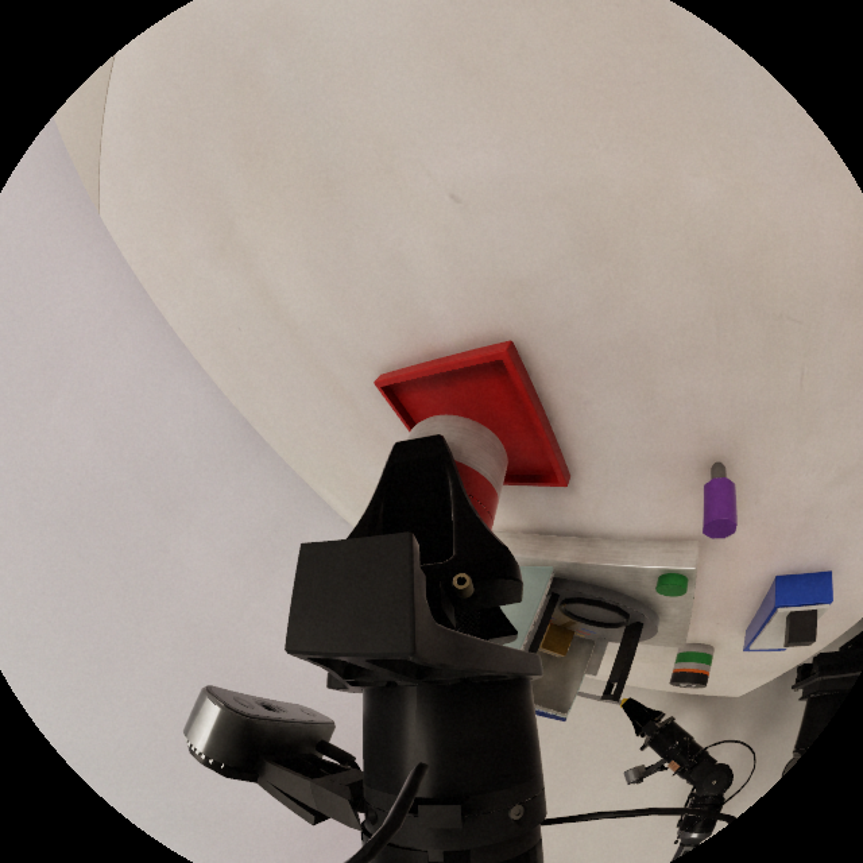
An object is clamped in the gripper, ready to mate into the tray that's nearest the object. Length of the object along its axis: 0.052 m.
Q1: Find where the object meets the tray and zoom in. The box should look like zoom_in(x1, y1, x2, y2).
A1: zoom_in(270, 220, 630, 580)
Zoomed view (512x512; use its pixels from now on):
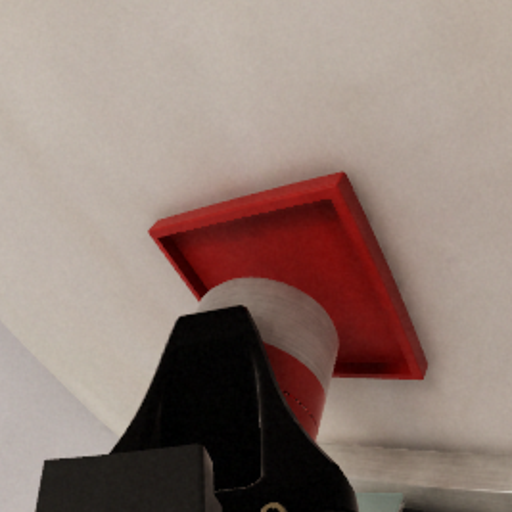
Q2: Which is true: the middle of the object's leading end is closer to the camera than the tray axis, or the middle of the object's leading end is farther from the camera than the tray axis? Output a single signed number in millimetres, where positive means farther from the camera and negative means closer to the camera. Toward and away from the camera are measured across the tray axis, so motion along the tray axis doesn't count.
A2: -6
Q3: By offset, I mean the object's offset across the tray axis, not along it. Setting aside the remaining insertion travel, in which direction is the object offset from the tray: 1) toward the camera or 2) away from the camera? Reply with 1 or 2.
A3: 1
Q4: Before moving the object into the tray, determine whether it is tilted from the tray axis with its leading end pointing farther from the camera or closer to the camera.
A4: farther
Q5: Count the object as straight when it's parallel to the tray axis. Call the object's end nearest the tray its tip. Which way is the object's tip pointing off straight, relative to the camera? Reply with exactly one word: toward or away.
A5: away
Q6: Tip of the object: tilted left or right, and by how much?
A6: Left by 9°
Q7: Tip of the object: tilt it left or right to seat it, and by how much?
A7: Right by 9°
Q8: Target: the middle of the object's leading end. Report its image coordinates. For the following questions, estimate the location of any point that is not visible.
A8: (268, 327)
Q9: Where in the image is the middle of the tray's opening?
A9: (283, 304)
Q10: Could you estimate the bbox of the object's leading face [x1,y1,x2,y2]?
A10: [202, 275, 337, 370]
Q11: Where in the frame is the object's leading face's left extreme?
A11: (203, 299)
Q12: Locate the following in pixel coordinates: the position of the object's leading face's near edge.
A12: (292, 284)
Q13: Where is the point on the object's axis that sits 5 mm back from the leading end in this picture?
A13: (264, 338)
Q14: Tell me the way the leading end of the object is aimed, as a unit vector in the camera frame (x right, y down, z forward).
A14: [0.31, -0.70, 0.64]
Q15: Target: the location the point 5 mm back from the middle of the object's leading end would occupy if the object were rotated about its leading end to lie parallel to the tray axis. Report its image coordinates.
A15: (262, 338)
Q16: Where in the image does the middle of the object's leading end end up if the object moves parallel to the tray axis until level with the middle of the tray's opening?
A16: (286, 296)
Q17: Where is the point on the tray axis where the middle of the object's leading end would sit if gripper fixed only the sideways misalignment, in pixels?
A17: (265, 335)
